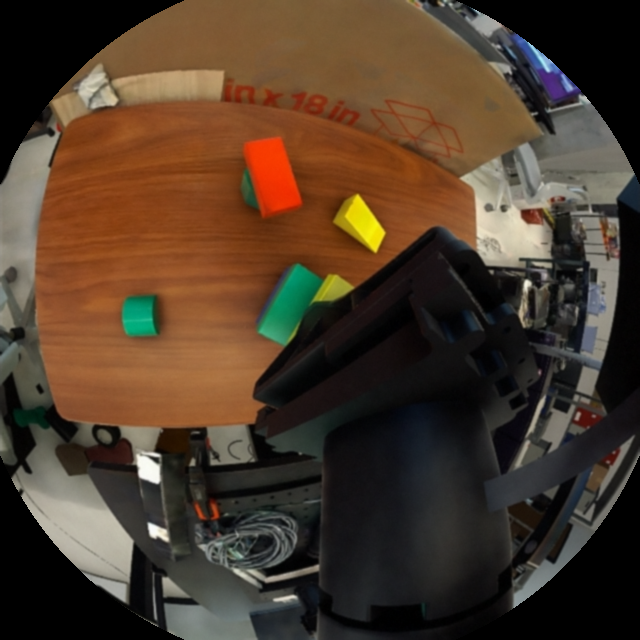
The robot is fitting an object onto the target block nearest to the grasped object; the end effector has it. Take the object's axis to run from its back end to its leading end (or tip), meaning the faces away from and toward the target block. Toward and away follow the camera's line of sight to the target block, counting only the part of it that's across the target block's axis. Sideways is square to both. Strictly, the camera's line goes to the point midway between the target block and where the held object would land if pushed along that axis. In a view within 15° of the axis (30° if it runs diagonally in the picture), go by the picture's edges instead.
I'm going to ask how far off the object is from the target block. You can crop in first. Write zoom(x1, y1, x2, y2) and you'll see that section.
zoom(200, 260, 380, 440)
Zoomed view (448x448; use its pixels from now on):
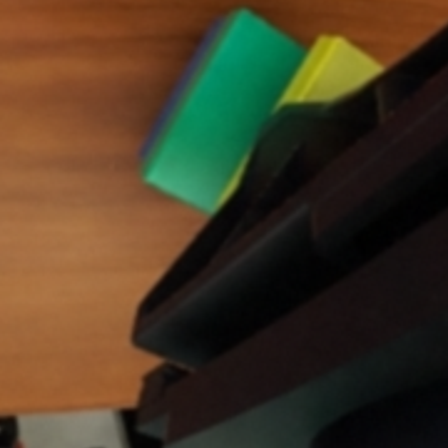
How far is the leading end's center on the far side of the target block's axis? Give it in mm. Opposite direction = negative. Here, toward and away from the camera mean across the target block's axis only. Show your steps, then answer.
Leading end at (304, 145), target block at (231, 115)
Gap along the axis ≈ 11.8 mm
Pushed straight on, it lands at (290, 139)
Its miss has a component of 63.5 px away from the camera
Scale that way ≈ 3.01 px/mm
Offset = 63.5 / 3.01 = 21.1 mm
So: 21.1
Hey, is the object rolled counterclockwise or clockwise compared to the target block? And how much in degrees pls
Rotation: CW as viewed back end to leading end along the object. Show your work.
Across its leading end, its midline runs from (252, 231) to (356, 60)
Matched to the target block, that would run from (253, 231) to (355, 59)
So it's rolled about 1° clockwise
So: 1 deg clockwise
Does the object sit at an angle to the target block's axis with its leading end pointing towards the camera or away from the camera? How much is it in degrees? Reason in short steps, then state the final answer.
If it were straight, the object would be seen about 25° from end-on
It's seen about 24° from end-on
Its back end leans 25 - 24 = 1° towards the camera, so its leading end points away from the camera
So: 1 deg away
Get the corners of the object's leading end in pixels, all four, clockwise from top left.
(319, 33), (390, 85), (290, 250), (211, 210)
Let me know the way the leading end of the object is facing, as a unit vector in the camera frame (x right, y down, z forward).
[-0.35, -0.21, 0.91]
